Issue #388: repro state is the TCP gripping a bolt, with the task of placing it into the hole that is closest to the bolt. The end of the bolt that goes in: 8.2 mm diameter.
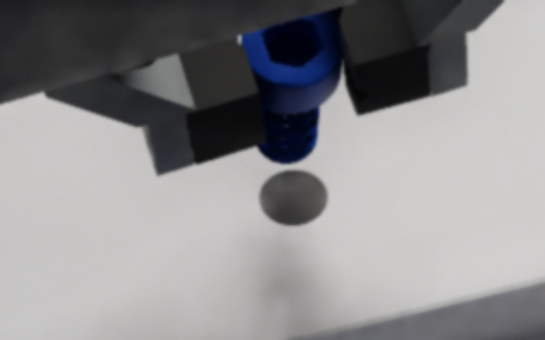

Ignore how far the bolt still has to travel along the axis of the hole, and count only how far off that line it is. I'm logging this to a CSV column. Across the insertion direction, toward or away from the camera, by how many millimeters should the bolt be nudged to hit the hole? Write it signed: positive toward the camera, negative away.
1
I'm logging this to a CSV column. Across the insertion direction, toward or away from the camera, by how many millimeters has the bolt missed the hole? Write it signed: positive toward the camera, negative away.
-1
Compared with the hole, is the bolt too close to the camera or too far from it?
Too far
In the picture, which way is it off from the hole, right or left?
left
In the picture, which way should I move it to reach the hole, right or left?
right
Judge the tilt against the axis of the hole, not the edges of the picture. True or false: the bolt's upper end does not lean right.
false
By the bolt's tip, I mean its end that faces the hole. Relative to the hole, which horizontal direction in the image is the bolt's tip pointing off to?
Left
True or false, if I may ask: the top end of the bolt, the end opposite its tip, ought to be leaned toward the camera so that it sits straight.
False
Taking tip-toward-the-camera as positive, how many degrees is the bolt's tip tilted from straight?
-12 degrees
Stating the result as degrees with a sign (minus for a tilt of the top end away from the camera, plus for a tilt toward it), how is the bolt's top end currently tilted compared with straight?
+12°
